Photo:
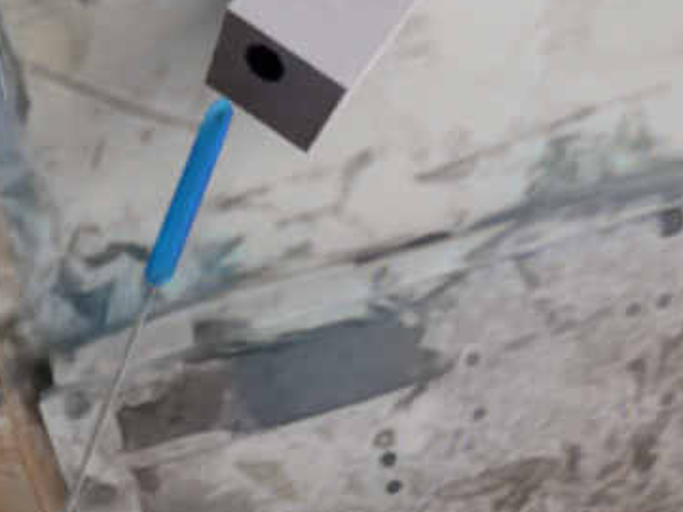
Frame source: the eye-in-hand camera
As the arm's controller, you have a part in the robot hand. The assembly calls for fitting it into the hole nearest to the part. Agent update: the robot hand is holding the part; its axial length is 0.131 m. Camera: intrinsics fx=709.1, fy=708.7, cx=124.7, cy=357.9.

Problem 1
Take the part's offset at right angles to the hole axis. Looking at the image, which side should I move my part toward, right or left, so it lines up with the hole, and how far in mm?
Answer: Right, 1.5 mm
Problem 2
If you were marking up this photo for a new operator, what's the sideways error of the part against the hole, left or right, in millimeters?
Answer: Left, 1.5 mm
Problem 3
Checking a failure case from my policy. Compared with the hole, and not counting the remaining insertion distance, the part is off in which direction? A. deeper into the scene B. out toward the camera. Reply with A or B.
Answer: A
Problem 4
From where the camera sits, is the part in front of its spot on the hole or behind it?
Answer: behind
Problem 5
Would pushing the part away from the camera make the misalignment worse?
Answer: Yes
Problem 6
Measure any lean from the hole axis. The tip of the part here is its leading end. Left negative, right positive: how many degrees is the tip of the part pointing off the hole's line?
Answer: -15.7°
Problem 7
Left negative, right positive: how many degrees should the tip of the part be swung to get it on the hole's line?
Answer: 15.7°
